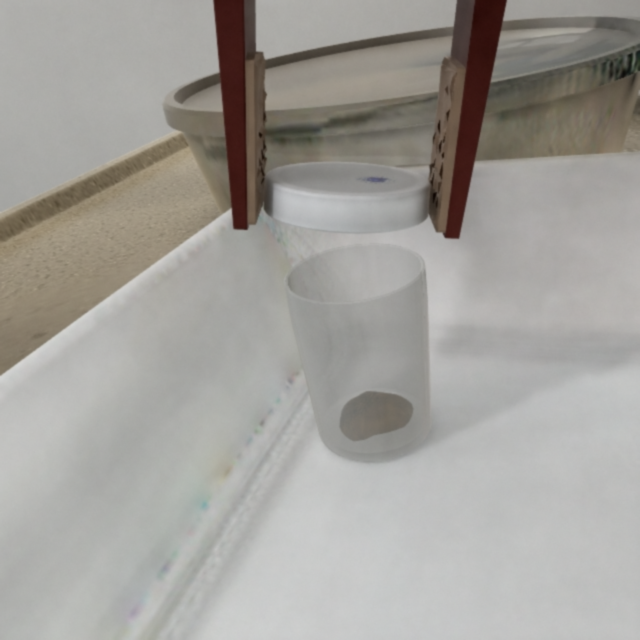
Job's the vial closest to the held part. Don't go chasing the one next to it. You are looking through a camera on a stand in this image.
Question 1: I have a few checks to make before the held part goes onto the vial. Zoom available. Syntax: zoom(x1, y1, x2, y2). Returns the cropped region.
zoom(220, 150, 490, 420)
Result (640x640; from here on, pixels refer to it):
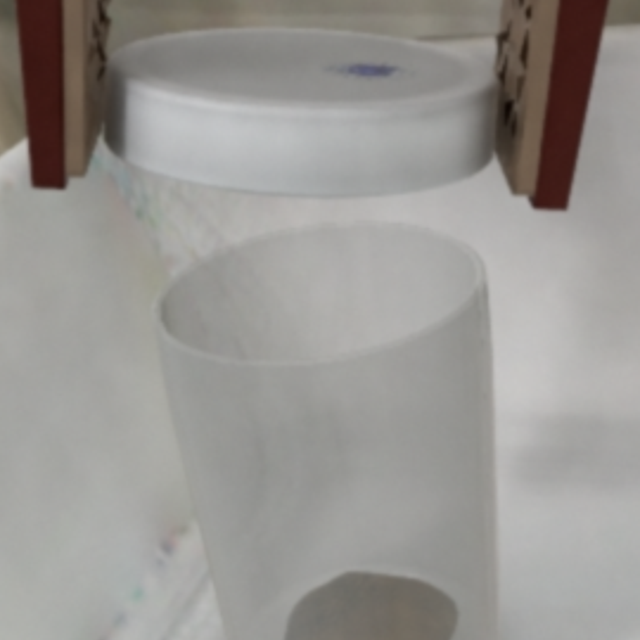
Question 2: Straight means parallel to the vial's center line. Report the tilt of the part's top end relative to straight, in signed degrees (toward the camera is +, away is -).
-4°
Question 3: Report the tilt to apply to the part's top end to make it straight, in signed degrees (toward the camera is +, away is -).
+4°
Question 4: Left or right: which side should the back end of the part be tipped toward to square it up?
Left
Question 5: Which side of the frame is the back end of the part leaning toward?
Right
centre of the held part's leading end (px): [298, 143]
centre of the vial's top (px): [316, 285]
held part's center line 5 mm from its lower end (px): [300, 99]
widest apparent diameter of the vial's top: 337 px
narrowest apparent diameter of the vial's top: 136 px
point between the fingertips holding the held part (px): [298, 157]
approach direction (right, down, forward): [0.15, 0.88, 0.46]
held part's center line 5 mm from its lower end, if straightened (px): [292, 100]
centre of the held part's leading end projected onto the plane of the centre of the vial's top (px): [317, 284]
